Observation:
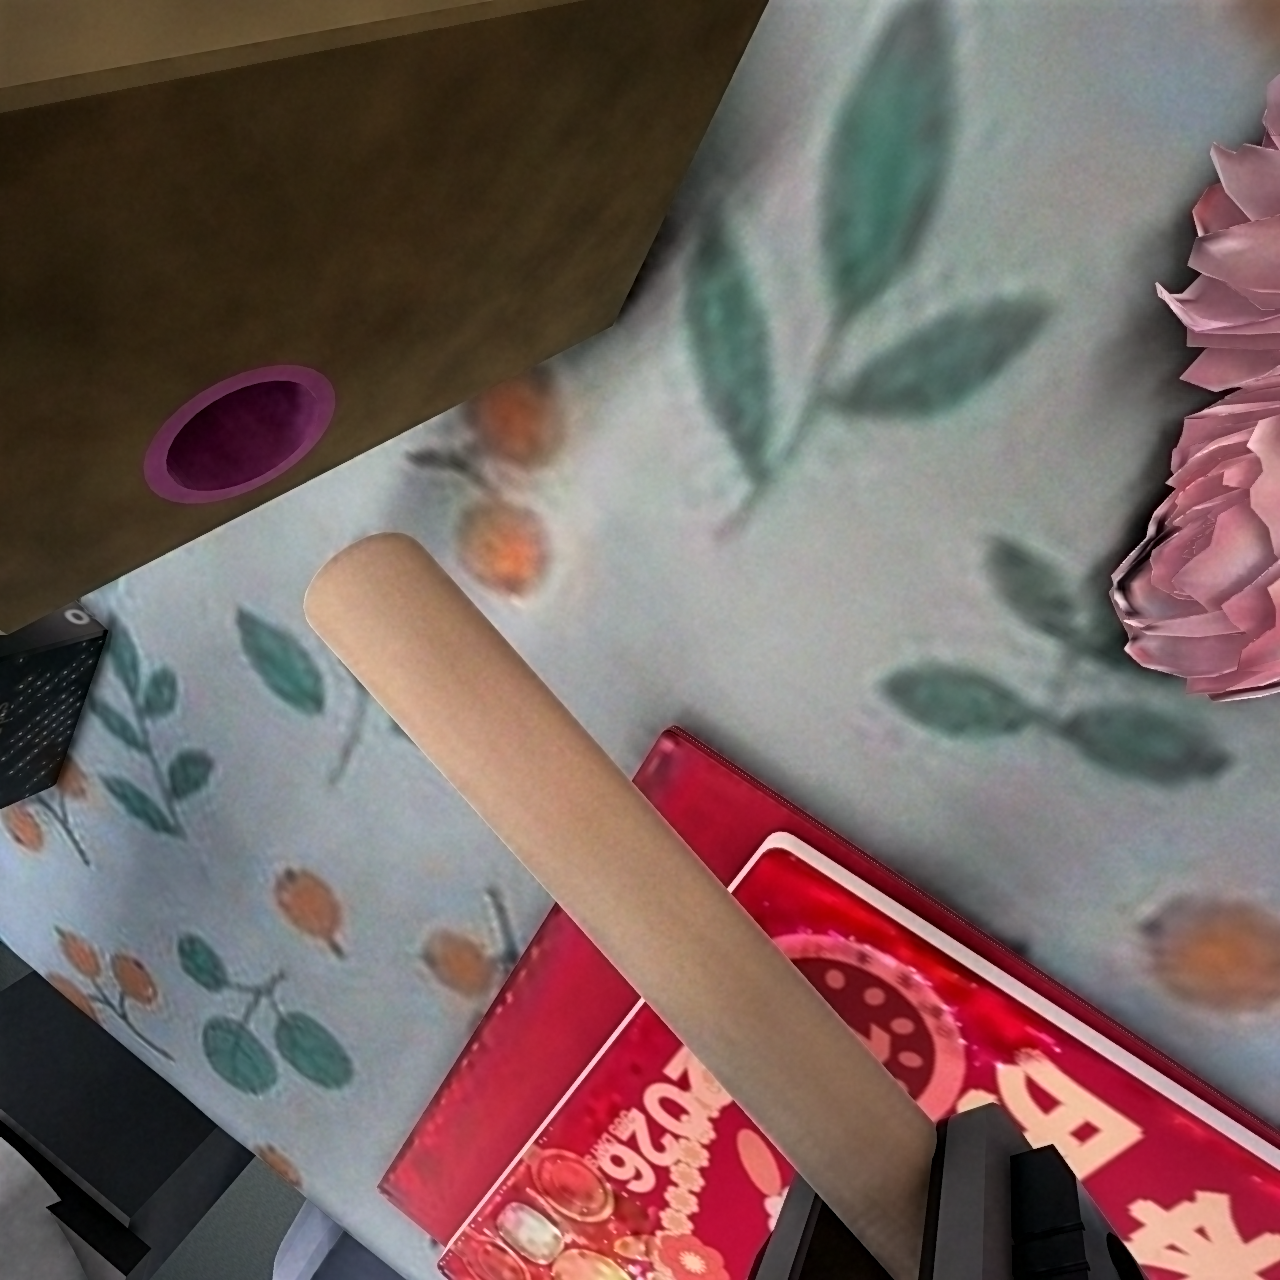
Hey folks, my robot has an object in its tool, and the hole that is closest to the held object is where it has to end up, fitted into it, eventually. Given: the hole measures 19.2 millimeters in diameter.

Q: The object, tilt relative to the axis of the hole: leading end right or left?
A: left
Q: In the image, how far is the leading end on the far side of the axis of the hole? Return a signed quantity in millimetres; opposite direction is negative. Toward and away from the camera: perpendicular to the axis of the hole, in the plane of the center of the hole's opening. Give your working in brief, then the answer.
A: Leading end at [343, 557], hole at [247, 438]
Gap along the axis ≈ 19.9 mm
Pushed straight in, it lands at [232, 423]
Its miss has a component of 21.2 px towards the camera
Scale that way ≈ 4.82 px/mm
Offset = 21.2 / 4.82 = 4.4 mm
Answer: -4.4
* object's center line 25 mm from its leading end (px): [486, 718]
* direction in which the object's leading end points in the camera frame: [-0.66, -0.75, -0.02]
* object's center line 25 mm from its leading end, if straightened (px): [480, 723]
